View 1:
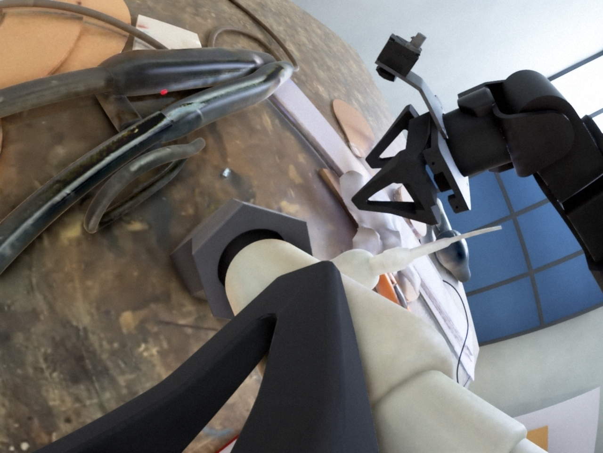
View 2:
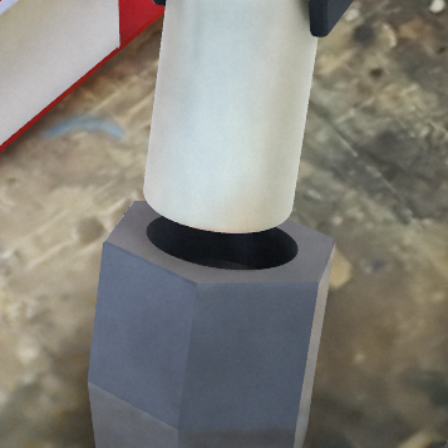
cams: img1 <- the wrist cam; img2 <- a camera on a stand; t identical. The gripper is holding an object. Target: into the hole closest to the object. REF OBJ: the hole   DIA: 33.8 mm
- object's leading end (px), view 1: x=267, y=280
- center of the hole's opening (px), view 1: x=259, y=270
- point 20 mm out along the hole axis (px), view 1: x=273, y=288
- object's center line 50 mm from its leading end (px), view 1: x=328, y=347
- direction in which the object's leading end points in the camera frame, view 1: [-0.38, -0.14, 0.91]
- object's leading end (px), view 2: x=216, y=206
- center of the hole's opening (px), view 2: x=222, y=239
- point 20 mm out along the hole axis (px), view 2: x=233, y=154
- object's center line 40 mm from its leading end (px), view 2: x=240, y=32
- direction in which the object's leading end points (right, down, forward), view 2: [-0.10, 0.92, 0.38]
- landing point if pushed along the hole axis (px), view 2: x=212, y=236
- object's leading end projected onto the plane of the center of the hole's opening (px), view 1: x=262, y=274
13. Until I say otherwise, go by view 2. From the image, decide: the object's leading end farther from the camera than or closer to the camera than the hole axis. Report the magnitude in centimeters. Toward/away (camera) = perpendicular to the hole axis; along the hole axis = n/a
farther, 0.07 cm
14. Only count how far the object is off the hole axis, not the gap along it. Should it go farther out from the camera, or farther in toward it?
Farther in toward the camera, 0.7 mm.
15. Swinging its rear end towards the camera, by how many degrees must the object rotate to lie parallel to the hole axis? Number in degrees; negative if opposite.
-1
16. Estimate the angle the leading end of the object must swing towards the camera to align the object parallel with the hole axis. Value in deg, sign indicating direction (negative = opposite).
1
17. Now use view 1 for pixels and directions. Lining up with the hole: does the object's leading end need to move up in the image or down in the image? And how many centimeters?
up, 0.19 cm
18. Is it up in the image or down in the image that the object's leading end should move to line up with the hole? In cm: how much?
up, 0.19 cm
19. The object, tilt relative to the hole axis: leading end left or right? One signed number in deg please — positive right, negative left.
-1
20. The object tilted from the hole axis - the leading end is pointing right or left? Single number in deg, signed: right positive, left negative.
-1
